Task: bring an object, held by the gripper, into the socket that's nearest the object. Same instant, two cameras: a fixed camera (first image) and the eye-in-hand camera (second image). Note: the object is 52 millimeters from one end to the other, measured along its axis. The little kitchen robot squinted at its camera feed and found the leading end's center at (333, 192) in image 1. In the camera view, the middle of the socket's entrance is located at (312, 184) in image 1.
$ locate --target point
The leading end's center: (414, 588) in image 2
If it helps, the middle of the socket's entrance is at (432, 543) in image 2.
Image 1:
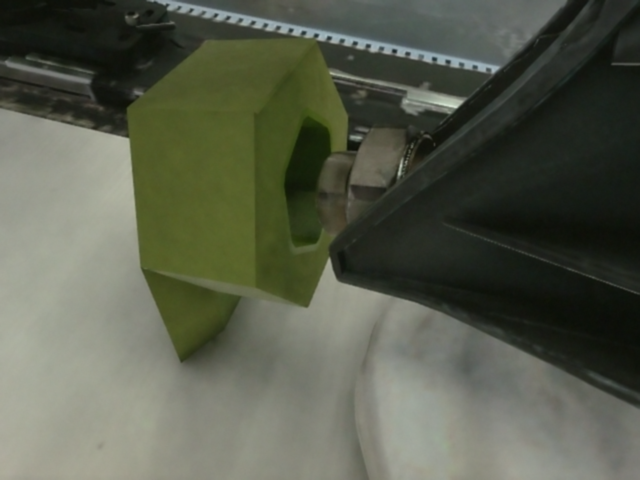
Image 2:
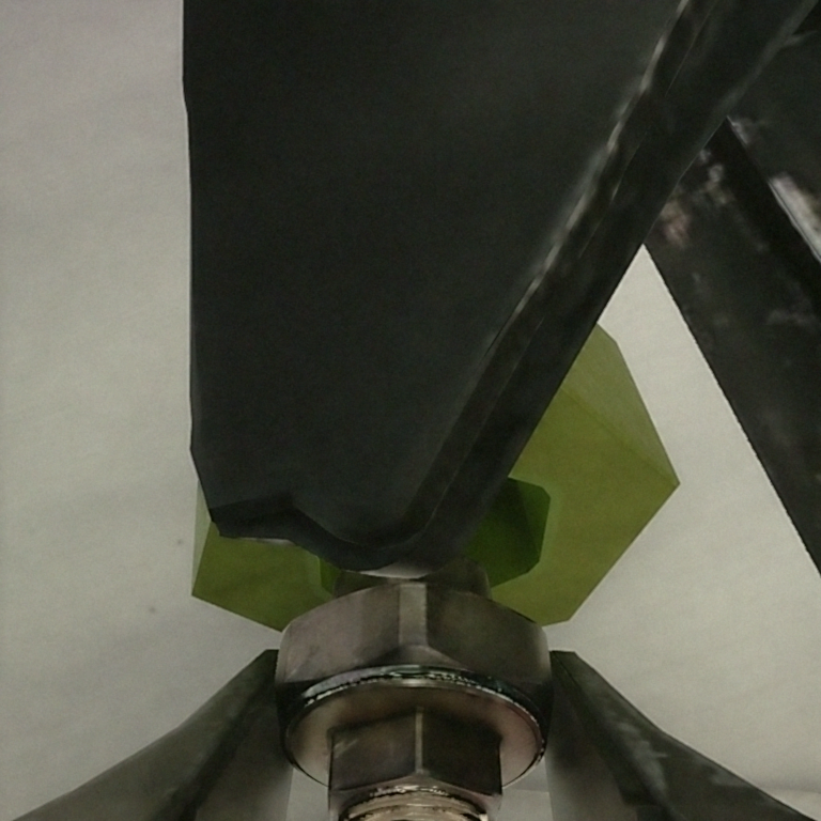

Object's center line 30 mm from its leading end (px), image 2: (413, 759)
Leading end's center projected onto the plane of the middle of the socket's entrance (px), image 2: (408, 545)
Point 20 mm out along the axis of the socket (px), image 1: (370, 189)
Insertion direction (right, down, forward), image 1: [-0.94, -0.12, 0.32]
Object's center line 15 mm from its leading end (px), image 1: (377, 196)
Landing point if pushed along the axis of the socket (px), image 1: (307, 189)

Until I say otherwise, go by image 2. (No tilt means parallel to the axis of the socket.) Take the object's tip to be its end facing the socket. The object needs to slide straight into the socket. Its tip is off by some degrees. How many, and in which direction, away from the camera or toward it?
5 degrees, away from the camera.

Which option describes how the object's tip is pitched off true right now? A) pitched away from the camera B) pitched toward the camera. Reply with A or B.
A

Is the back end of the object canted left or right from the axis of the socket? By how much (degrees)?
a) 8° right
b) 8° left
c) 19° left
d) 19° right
b
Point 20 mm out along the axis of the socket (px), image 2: (450, 644)

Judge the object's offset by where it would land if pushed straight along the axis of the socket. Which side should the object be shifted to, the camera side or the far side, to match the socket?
The far side, 1 mm.

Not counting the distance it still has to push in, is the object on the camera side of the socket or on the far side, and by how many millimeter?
On the camera side, 1 mm.

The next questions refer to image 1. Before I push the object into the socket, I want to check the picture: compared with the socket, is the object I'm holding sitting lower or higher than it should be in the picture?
lower

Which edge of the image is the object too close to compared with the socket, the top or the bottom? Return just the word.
bottom
